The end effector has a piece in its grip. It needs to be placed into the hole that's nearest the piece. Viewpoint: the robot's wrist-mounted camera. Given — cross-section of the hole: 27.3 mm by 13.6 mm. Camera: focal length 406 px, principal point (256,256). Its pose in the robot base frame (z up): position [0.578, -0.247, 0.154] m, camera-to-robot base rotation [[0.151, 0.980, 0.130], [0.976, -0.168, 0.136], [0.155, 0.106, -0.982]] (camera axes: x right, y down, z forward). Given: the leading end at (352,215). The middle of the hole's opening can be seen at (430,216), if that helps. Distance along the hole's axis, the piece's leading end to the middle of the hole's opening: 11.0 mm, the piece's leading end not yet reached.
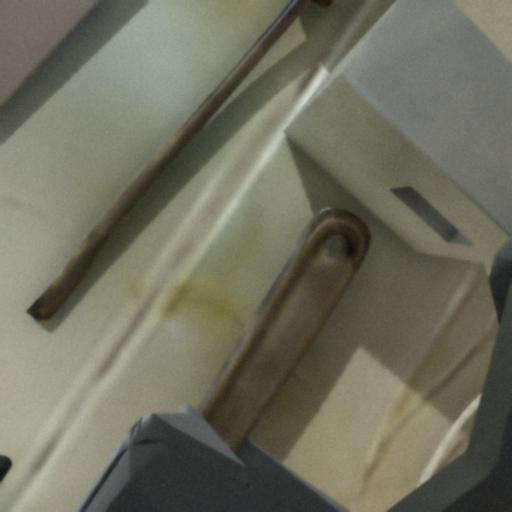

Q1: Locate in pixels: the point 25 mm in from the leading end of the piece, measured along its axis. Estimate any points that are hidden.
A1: (312,276)
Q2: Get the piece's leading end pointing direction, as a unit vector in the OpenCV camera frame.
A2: [0.54, -0.84, -0.01]
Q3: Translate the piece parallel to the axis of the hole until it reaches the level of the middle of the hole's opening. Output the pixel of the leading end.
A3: (372,190)
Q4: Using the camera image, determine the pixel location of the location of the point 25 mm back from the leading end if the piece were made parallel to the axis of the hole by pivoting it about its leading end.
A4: (306,271)
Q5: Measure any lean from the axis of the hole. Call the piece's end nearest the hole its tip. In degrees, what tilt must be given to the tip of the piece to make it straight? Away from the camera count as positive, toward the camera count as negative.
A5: +3°
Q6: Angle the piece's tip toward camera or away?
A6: away
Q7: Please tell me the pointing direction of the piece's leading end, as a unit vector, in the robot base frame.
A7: [-0.74, 0.67, 0.01]
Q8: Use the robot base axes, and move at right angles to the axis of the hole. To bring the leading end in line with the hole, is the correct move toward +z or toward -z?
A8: +z
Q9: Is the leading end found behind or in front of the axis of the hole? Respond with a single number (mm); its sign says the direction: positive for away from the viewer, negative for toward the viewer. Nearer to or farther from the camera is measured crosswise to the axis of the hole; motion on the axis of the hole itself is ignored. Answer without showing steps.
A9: 11.8
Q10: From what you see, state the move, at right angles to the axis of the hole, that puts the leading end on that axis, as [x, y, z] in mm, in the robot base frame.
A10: [10.4, 9.3, 18.3]
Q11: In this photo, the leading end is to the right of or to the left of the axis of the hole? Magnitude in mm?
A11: 19.7 mm left
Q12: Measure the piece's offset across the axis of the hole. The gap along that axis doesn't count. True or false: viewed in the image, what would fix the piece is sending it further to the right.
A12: True
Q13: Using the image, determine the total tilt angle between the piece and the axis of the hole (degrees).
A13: 6
